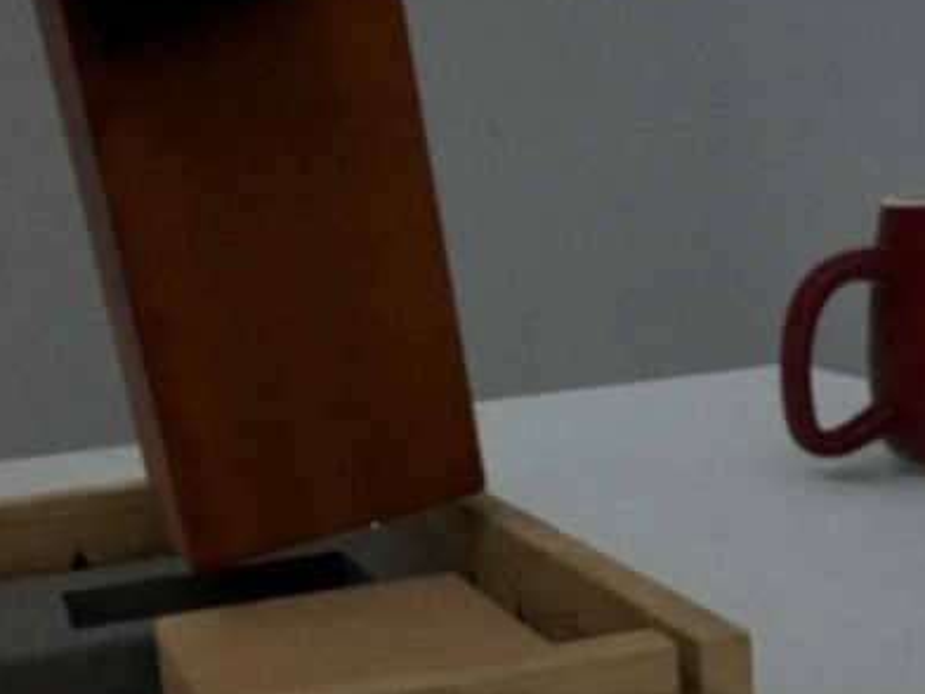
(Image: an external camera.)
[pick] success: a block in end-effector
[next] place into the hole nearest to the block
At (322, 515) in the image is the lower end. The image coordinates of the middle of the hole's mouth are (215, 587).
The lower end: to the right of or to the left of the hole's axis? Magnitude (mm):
right, 11.0 mm
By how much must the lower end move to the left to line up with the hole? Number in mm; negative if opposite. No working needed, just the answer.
11.0
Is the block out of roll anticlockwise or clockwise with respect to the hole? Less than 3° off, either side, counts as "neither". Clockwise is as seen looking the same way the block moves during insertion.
anticlockwise
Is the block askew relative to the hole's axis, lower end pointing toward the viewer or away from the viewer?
away
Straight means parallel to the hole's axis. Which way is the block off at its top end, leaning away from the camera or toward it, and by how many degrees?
Toward the camera, 5°
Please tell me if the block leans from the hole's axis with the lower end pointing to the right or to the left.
right
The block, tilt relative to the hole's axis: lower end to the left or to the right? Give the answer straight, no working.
right
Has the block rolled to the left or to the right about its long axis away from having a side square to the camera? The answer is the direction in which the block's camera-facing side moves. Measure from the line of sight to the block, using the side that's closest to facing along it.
right
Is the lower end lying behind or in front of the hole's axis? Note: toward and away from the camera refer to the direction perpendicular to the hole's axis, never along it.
in front
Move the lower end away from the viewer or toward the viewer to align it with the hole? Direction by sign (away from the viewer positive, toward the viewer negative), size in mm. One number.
8.9
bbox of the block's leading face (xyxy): [159, 460, 492, 579]
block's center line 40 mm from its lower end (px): (233, 82)
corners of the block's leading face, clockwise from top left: (159, 537), (433, 460), (492, 493), (196, 579)
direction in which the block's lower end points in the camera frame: [0.18, 0.93, 0.31]
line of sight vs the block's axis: 73°
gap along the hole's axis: 7.9 mm
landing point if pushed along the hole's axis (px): (331, 597)
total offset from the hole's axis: 14.1 mm
